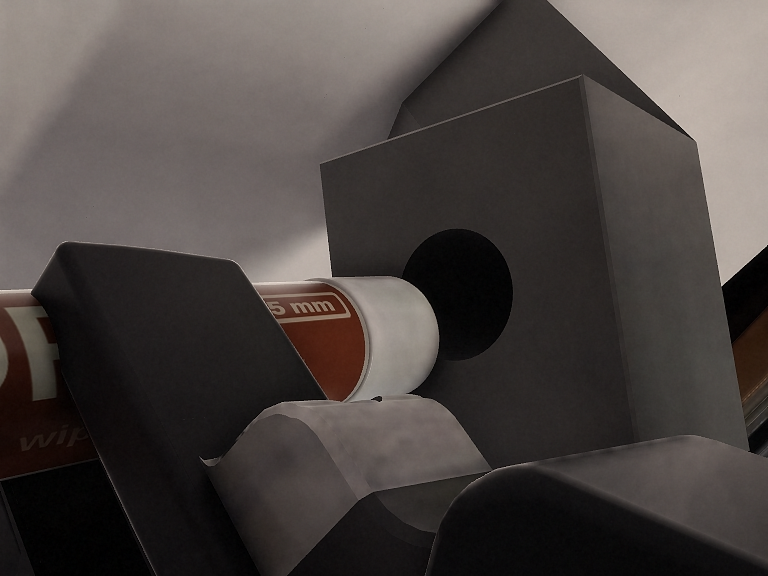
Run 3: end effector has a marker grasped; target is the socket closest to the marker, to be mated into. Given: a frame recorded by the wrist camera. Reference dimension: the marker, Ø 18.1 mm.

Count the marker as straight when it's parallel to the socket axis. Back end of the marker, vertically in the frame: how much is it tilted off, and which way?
4°, down
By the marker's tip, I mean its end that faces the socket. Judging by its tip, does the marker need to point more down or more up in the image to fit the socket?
down
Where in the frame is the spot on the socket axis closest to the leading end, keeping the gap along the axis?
(449, 294)
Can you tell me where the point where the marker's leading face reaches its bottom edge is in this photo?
(388, 396)
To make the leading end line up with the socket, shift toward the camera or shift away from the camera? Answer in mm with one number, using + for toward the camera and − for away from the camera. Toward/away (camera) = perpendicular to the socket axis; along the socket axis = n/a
+10.5
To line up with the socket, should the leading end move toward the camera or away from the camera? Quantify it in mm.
10.5 mm toward
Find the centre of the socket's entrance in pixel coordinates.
(453, 294)
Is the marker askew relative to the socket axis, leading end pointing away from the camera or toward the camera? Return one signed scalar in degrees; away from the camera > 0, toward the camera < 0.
+1
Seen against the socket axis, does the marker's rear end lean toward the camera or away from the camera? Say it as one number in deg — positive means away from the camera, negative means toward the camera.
-1
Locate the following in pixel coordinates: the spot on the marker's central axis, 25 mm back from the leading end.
(278, 349)
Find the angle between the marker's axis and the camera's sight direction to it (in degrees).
34
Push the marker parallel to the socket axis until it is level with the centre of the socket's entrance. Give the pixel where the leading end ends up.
(392, 336)
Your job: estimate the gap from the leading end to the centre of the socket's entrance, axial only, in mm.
1.1
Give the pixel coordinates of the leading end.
(388, 336)
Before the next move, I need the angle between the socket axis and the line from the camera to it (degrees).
31
